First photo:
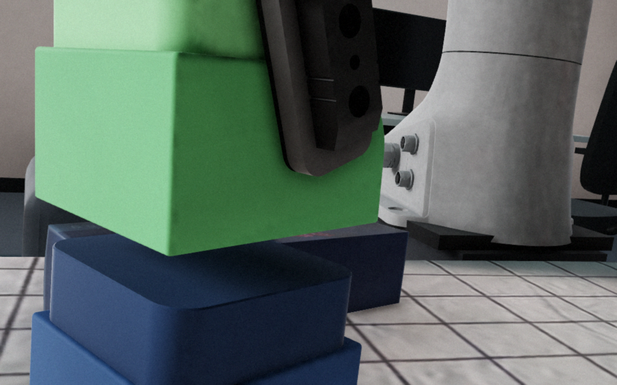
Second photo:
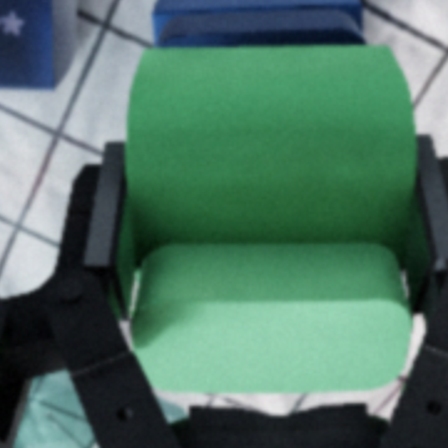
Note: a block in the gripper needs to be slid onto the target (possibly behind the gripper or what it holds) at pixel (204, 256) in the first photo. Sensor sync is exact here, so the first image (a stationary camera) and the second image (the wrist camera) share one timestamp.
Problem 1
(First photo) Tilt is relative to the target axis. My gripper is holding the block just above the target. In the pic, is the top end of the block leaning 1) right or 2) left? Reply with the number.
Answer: 2
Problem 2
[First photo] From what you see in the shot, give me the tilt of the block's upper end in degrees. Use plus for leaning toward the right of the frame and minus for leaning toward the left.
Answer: -2°
